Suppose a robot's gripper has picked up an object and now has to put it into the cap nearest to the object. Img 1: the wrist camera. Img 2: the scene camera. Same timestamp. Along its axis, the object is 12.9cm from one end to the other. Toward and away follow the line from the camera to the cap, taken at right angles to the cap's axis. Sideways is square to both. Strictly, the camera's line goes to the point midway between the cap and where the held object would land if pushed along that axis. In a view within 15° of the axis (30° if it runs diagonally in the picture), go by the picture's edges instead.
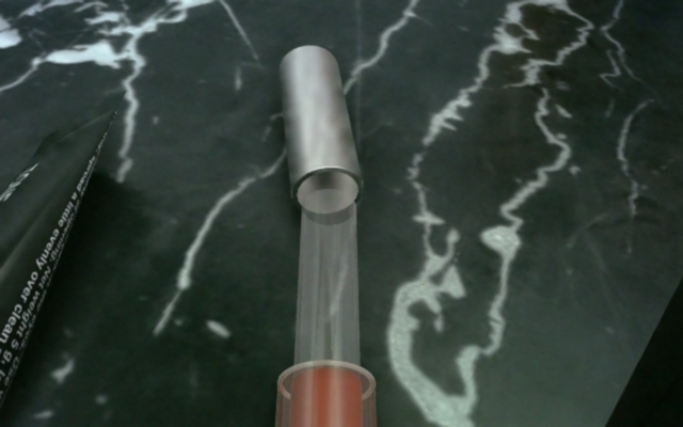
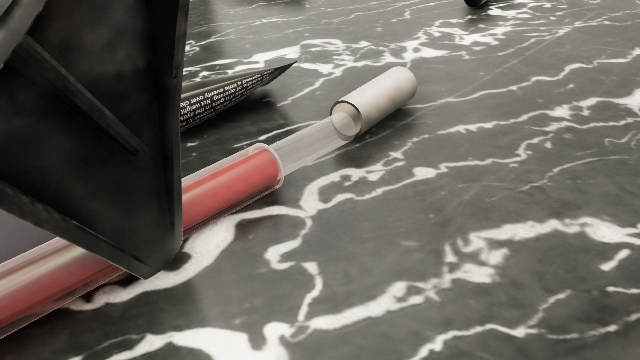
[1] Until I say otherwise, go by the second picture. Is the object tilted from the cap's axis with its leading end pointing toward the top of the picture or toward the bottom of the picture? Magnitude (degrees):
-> 5° down
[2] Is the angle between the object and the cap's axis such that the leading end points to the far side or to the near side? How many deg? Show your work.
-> If it were straight, the object would be seen about 40° from end-on
It's seen about 46° from end-on
Its rear end leans 46 - 40 = 6° to the far side, so its leading end points to the near side
=> 6° to the near side
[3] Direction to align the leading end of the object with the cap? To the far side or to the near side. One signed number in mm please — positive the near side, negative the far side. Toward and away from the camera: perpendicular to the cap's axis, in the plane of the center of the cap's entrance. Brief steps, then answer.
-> The second picture: leading end at [343, 126], cap at [346, 119]
The first picture: leading end at [329, 207], cap at [327, 193]
Let g be the gap along the axis, d the offset away from the second picture's camera, and s the offset downward in the second picture
s ≈ 1.7 mm
In the second picture it looks 2.1 mm out along the axis: 0.64 g + 0.77 d = 2.1
In the first picture it looks -0.2 mm across the axis (right is positive): -0.86 d + 0.51 s = -0.2
Solving: g = 1.8 mm, d = 1.2 mm
=> 1.2
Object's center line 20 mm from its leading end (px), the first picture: [327, 293]
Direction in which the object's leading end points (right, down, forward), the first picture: [0.00, -0.75, 0.66]
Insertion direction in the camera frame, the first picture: [-0.13, -0.75, 0.65]
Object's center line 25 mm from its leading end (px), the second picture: [293, 152]
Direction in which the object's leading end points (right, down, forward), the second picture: [0.67, -0.38, 0.64]
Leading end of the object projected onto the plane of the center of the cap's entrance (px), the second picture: [346, 125]
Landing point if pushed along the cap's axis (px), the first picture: [328, 200]
